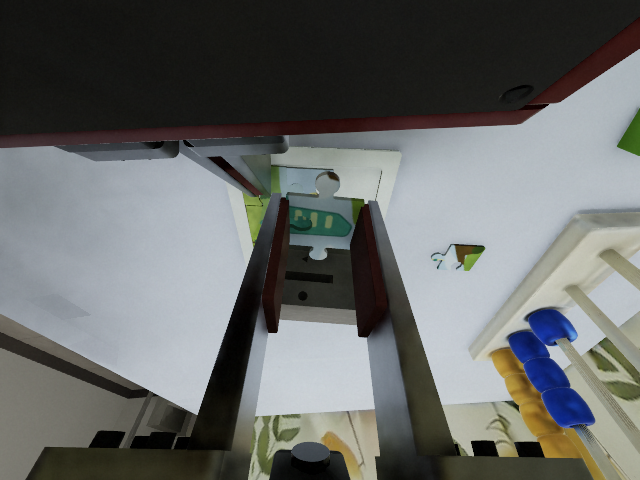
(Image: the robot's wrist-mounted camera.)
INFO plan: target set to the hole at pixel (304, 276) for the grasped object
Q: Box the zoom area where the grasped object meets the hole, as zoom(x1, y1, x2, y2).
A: zoom(200, 170, 360, 330)
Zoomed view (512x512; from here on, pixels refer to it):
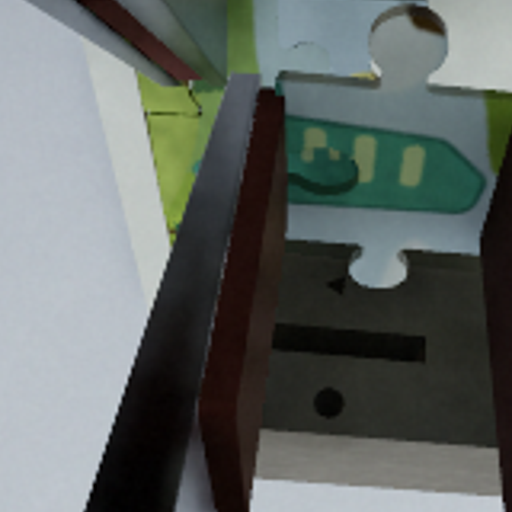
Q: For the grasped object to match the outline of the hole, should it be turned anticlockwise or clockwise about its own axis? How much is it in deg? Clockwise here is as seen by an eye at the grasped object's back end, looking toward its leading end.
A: 1° anticlockwise
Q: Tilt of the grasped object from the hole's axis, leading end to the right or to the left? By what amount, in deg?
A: 4° right
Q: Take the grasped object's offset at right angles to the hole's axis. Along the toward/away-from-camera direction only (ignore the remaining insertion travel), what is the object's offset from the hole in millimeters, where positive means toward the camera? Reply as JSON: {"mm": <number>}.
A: {"mm": -2.5}
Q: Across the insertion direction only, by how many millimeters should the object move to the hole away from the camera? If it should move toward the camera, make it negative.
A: -2.5 mm
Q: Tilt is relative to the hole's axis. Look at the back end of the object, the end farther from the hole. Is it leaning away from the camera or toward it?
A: Away
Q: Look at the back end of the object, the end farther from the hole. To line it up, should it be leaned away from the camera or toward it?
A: Toward it
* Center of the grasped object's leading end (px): (376, 282)
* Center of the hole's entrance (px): (333, 341)
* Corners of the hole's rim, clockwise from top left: (242, 319), (425, 336), (425, 363), (238, 346)
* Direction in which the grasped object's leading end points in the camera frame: [-0.09, 0.63, 0.77]
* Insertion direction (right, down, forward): [-0.13, 0.54, 0.83]
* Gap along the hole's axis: 18.3 mm
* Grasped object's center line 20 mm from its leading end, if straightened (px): (395, 208)
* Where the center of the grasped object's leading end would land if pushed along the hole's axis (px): (363, 334)
